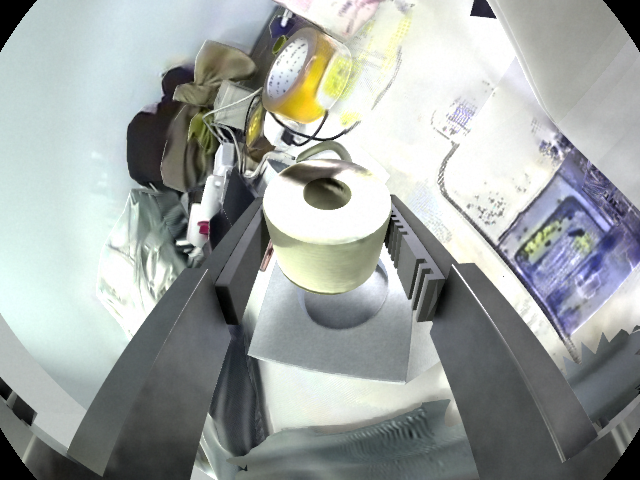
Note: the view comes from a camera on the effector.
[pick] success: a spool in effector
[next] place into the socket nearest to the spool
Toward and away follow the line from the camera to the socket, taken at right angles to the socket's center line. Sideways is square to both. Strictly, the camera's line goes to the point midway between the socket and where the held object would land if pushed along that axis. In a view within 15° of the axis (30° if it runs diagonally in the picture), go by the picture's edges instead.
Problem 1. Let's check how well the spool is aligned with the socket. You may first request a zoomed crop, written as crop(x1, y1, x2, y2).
crop(160, 110, 410, 360)
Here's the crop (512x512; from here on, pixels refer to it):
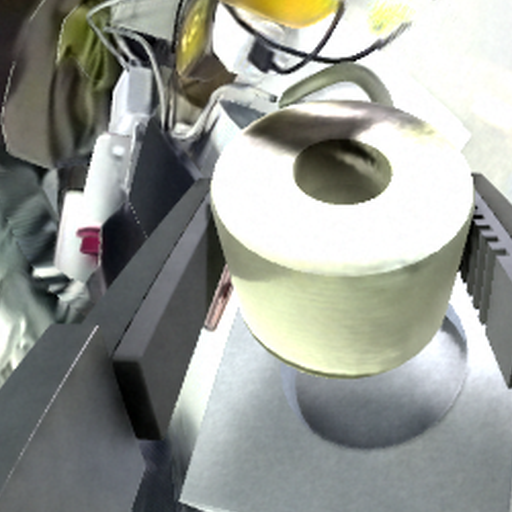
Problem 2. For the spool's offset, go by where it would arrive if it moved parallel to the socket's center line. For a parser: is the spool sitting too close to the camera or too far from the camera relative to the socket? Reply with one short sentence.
It is too far from the camera.
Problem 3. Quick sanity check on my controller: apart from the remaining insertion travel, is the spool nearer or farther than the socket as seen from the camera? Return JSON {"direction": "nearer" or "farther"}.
{"direction": "farther"}
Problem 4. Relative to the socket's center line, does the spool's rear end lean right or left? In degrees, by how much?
15° right
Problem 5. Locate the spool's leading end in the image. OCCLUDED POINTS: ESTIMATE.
[343, 285]
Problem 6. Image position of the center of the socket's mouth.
[371, 355]
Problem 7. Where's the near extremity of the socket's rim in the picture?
[412, 438]
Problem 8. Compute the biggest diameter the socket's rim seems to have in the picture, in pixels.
191
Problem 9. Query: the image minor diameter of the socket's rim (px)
170
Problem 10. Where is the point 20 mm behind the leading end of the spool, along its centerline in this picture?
[343, 214]
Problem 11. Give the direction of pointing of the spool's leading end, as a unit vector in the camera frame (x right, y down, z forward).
[0.02, 0.63, 0.78]
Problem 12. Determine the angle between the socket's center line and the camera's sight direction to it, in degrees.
28
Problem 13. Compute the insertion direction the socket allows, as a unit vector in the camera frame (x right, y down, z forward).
[0.28, 0.56, 0.78]
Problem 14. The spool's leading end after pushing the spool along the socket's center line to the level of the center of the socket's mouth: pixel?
[372, 344]
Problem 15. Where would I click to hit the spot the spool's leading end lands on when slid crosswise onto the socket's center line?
[341, 298]
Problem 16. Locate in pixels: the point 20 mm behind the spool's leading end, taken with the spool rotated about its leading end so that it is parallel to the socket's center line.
[312, 223]
